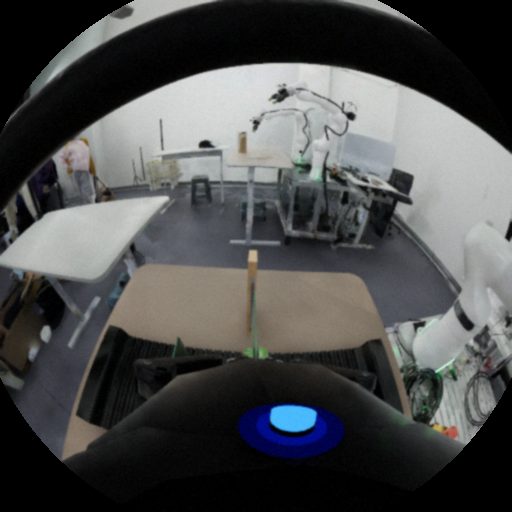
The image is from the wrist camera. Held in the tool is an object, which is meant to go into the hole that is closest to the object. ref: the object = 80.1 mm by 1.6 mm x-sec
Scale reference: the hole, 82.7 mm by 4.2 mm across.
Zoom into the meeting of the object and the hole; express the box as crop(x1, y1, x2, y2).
crop(180, 250, 310, 380)
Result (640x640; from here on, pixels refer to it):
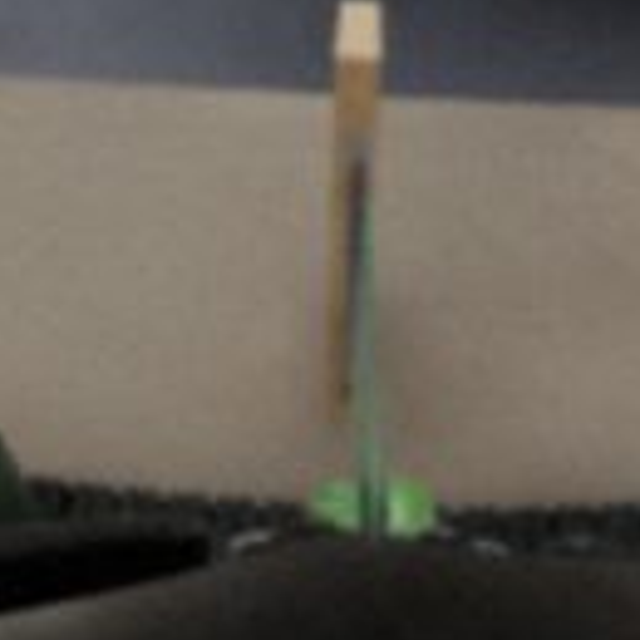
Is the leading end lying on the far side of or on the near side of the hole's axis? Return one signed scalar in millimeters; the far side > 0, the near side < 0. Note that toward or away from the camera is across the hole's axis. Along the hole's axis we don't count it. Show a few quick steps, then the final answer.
Leading end at [359, 326], hole at [353, 280]
Gap along the axis ≈ 23.1 mm
Pushed straight in, it lands at [360, 278]
Its miss has a component of 2.1 px to the near side
Scale that way ≈ 2.66 px/mm
Offset = 2.1 / 2.66 = 0.8 mm
=> -0.8
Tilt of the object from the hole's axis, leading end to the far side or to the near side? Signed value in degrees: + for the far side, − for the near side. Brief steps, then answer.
Leading end at [359, 326]
50 mm back along its center line: [359, 443]
If it were straight, that would be at [356, 453]
The difference has a component of 9.4 px to the near side
At about 2.84 px/mm, that's 9.4 / 2.84 = 3.3 mm
Its tail end leans asin(3.3 / 50) = 4° that way, so its leading end points to the far side
=> 4
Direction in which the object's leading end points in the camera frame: [-0.01, -0.29, 0.96]
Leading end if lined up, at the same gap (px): [352, 328]
